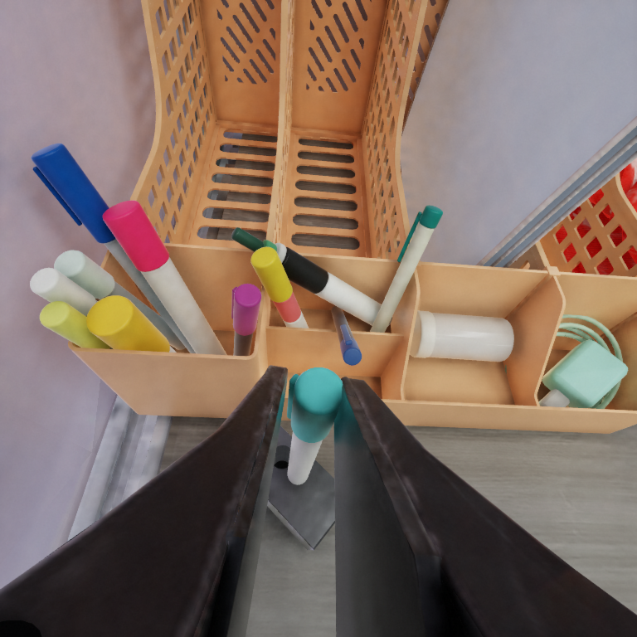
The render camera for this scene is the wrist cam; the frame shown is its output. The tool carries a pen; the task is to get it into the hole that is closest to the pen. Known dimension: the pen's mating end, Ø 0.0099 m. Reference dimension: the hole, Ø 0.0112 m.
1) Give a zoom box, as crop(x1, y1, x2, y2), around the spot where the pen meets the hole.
crop(240, 400, 350, 510)
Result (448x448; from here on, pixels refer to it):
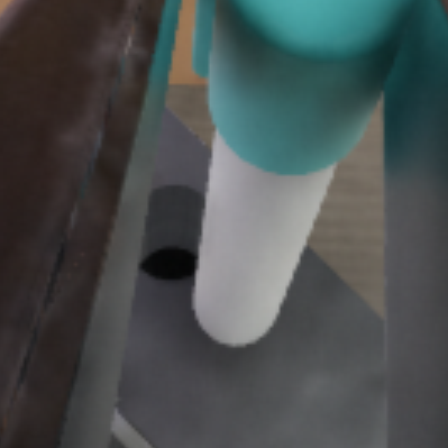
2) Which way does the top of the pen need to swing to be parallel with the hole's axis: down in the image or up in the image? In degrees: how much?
down, 1 deg
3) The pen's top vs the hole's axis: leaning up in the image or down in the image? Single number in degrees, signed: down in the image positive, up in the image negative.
-1
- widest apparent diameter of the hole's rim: 97 px
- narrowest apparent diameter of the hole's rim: 91 px
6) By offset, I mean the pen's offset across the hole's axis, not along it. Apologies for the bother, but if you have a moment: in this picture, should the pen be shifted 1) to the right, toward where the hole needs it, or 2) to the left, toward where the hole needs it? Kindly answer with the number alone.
2
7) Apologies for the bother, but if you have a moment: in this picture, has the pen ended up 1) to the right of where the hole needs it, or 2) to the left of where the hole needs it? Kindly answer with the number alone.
1
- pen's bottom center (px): (236, 301)
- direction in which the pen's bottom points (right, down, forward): [-0.10, 0.54, 0.84]
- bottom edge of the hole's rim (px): (170, 280)
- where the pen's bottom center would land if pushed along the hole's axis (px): (234, 308)
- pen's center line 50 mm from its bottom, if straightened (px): (260, 203)
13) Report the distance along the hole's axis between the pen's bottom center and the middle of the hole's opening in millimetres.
Hard to tell from nearly end-on: probably 0 to 12 mm. A side view would help.
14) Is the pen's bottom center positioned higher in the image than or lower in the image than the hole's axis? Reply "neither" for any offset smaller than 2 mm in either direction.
lower
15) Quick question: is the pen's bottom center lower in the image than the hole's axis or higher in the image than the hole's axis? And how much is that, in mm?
lower, 8.6 mm
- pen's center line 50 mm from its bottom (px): (263, 197)
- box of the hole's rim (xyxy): [126, 184, 218, 280]
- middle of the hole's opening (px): (172, 231)
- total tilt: 1 deg
